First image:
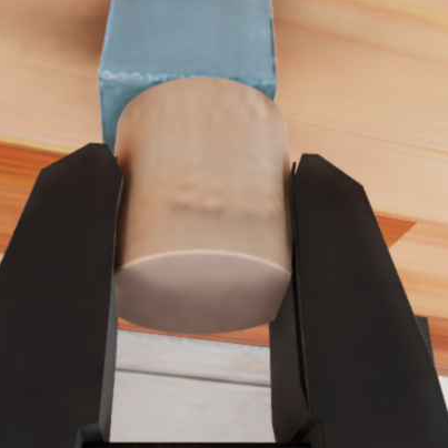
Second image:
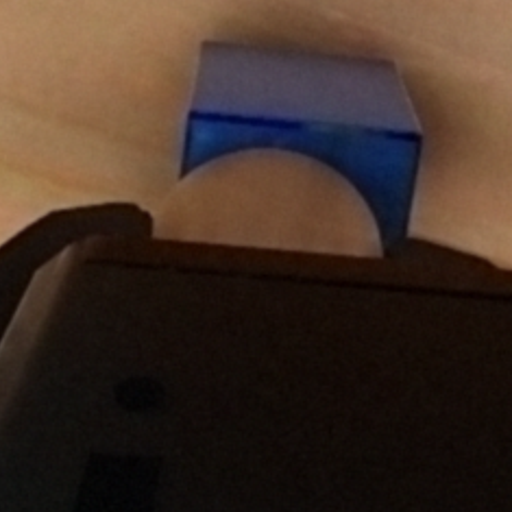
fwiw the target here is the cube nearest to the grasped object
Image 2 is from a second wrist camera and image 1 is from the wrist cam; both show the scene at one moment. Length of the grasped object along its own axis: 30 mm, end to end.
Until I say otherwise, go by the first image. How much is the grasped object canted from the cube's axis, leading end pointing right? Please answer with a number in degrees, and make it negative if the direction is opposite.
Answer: -0.8
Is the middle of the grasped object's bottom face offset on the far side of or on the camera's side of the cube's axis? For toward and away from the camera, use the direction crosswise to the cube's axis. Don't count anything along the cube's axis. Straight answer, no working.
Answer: Camera's side
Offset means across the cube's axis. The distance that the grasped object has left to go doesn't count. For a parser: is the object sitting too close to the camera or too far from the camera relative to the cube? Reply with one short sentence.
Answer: It is too close to the camera.
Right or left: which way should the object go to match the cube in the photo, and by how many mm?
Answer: Left, 3.2 mm
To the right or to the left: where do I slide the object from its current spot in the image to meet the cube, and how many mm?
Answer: To the left, 3.2 mm
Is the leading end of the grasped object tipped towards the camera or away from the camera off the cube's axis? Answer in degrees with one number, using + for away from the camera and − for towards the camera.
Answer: -1.0
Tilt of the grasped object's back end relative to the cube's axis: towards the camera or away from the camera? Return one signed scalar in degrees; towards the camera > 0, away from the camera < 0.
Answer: -1.0
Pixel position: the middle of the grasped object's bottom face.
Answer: x=202, y=130
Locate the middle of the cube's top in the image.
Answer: x=183, y=136
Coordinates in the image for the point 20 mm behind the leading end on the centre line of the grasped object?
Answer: x=201, y=233
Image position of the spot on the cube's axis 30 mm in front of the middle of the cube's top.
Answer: x=175, y=298
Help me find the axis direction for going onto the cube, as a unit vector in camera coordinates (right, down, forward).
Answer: [-0.01, -0.75, 0.66]
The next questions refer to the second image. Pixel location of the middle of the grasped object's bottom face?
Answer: x=263, y=257
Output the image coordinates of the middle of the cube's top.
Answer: x=290, y=237
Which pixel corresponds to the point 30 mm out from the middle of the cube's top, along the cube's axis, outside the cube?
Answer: x=297, y=389
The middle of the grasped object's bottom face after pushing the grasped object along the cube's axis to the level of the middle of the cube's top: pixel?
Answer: x=263, y=255
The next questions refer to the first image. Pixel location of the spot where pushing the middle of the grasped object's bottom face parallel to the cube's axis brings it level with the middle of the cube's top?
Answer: x=202, y=127
